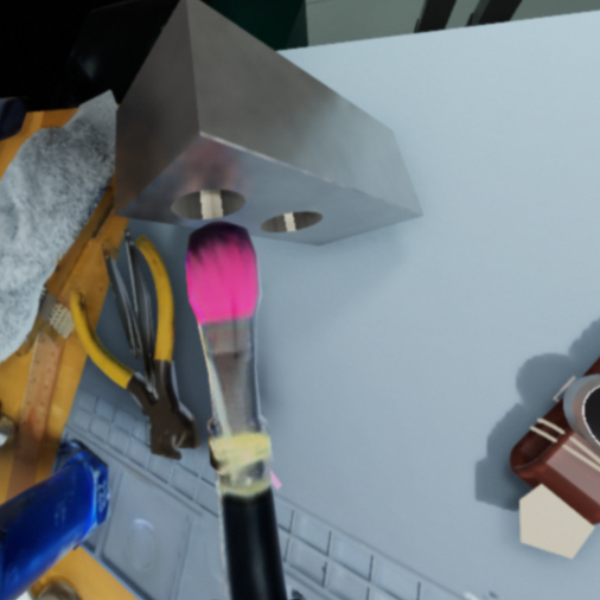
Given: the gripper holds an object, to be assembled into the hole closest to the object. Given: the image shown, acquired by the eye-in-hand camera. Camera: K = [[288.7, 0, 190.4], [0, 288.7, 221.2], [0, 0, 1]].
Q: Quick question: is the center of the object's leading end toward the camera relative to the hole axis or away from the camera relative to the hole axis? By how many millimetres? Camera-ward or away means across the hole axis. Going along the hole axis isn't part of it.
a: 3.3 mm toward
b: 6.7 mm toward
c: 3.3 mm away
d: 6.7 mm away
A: d
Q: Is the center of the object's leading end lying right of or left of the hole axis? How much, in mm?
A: Right, 2.3 mm
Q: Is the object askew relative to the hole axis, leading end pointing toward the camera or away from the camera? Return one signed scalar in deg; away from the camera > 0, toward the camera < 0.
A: 2.3
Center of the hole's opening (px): (208, 206)
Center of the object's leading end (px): (217, 225)
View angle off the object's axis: 68.9 degrees
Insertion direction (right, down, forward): [-0.07, -0.94, 0.34]
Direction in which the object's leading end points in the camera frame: [-0.06, -0.92, 0.38]
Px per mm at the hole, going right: 3.1
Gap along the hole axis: 4.4 mm
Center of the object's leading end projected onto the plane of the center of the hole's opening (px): (216, 213)
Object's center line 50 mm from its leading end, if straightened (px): (236, 393)
